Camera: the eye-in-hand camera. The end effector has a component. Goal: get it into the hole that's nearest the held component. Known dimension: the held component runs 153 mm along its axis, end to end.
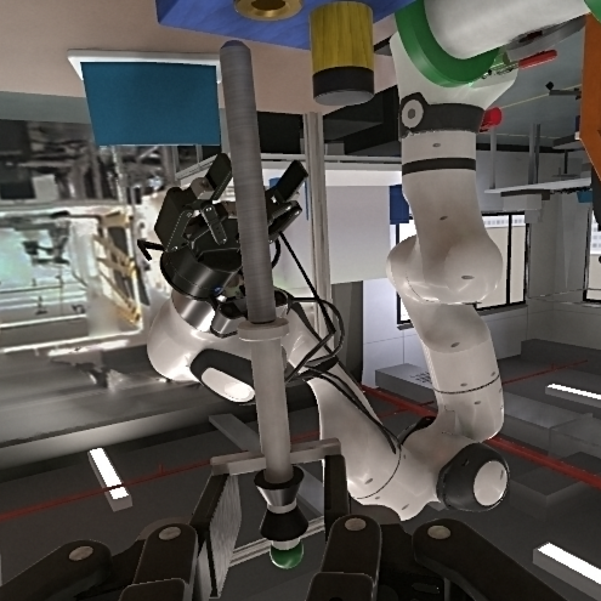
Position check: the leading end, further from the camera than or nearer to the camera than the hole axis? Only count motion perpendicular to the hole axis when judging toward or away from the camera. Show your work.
Leading end at (233, 43), hole at (268, 7)
Gap along the axis ≈ 7.0 mm
Pushed straight in, it lands at (231, 12)
Its miss has a component of 3.8 px further from the camera
Scale that way ≈ 1.69 px/mm
Offset = 3.8 / 1.69 = 2.2 mm
So: Further
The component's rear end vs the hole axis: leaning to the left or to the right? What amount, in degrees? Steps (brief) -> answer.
Leading end at (233, 43)
50 mm back along its center line: (254, 244)
If it were straight, that would be at (250, 244)
The difference has a component of 4.4 px to the right
At about 3.66 px/mm, that's 4.4 / 3.66 = 1.2 mm
Its rear end leans asin(1.2 / 50) = 1° that way, so its leading end points to the left
So: 1° right
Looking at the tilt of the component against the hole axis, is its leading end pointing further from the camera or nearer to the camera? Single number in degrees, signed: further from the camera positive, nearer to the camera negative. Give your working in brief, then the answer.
If it were straight, the component would be seen about 72° from end-on
It's seen about 74° from end-on
Its rear end leans 74 - 72 = 2° further from the camera, so its leading end points nearer to the camera
So: -2
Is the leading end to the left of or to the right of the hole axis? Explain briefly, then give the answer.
Leading end at (233, 43), hole at (268, 7)
Gap along the axis ≈ 7.0 mm
Pushed straight in, it lands at (231, 12)
Its miss has a component of 37.7 px to the left
Scale that way ≈ 4.05 px/mm
Offset = 37.7 / 4.05 = 9.3 mm
So: Left
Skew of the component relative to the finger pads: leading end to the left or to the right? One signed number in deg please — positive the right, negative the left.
-1
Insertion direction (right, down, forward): [-0.05, -0.97, -0.22]
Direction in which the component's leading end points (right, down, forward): [-0.07, -0.97, -0.25]
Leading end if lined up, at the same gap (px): (270, 39)
